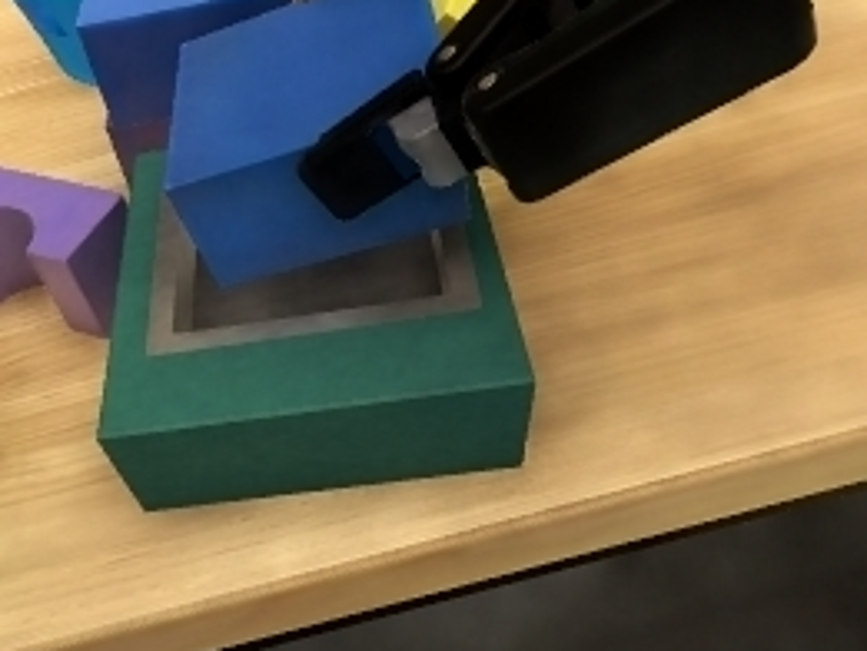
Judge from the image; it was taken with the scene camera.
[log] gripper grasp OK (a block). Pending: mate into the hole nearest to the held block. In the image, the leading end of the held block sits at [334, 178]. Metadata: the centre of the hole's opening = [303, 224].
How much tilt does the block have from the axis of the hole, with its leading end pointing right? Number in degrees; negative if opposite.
+10

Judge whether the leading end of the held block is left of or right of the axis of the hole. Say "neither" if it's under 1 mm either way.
right

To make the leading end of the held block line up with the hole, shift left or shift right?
left

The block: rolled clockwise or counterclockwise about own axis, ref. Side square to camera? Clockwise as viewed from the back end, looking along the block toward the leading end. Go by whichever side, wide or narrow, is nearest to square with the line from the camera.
clockwise

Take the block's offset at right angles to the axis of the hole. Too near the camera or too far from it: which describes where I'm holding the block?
Too far from it.

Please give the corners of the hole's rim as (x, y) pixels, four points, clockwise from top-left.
[183, 168], [417, 130], [453, 294], [170, 334]

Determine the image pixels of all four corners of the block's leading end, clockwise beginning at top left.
[226, 144], [439, 75], [473, 222], [219, 292]

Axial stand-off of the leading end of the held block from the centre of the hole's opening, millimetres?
6.6 mm

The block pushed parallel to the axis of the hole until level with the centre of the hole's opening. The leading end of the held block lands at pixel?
[336, 196]

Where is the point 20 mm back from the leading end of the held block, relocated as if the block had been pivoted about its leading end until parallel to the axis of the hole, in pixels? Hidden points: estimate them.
[326, 119]
